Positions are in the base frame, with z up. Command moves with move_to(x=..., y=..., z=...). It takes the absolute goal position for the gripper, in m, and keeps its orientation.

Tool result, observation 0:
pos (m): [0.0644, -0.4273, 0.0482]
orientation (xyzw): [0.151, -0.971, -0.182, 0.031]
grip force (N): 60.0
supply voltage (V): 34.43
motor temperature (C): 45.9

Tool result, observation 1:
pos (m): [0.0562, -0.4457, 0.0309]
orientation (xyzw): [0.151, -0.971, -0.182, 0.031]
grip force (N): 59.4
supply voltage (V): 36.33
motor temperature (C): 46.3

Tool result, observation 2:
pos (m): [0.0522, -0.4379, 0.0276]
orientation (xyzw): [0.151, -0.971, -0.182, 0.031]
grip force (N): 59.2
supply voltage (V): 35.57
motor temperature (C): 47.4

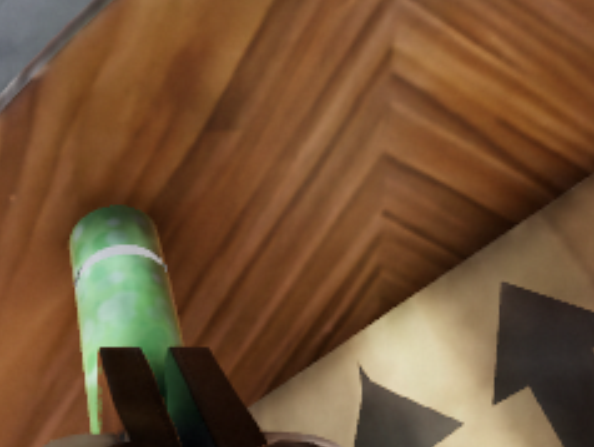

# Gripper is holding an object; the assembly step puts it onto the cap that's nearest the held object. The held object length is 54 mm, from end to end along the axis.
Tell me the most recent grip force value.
59.2 N
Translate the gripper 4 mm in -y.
move_to(x=0.0522, y=-0.4419, z=0.0276)
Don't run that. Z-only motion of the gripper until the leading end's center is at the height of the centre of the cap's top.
move_to(x=0.0522, y=-0.4379, z=0.0243)
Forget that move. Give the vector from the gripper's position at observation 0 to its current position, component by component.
[-0.0122, -0.0106, -0.0206]
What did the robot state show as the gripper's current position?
[0.0522, -0.4379, 0.0276]
